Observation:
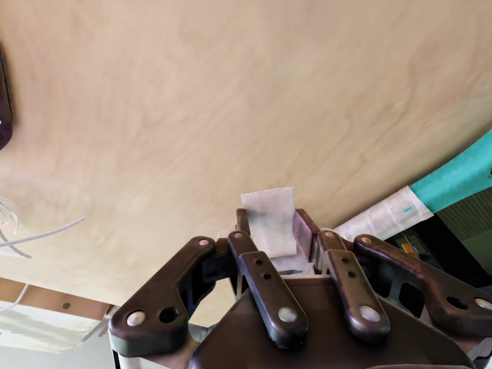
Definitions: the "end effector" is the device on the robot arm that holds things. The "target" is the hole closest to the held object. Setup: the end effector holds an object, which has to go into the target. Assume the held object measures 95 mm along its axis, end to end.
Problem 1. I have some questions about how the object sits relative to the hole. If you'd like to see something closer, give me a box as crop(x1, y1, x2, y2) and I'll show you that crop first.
crop(180, 150, 360, 330)
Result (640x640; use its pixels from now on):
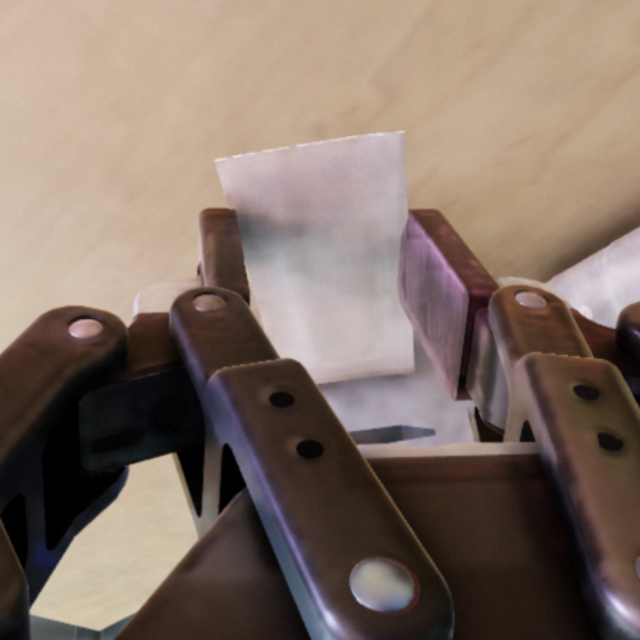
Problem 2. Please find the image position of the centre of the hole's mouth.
(358, 439)
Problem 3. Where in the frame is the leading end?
(347, 379)
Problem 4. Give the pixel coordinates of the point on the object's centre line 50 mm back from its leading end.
(330, 278)
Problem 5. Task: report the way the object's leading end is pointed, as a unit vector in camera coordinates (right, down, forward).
[0.18, 0.68, 0.71]
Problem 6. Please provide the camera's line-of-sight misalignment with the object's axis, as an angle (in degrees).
26 degrees
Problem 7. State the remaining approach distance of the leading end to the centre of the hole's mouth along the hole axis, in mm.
1.2 mm
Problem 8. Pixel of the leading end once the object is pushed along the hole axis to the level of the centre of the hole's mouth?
(348, 382)
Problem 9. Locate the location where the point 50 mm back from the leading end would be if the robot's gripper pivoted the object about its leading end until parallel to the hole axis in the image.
(323, 264)
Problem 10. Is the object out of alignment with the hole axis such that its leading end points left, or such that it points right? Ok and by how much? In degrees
Left, 1 degree
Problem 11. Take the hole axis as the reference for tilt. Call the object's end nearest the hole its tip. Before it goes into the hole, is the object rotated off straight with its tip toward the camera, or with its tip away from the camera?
It's rotated with its tip away from the camera.
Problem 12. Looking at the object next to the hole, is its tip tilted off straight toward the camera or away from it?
Its tip is tilted off away from the camera.
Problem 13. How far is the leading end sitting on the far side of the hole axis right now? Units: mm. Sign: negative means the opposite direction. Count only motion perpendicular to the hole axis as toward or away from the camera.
16.4
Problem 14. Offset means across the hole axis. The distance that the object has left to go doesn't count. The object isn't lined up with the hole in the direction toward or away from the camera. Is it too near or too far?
Too far
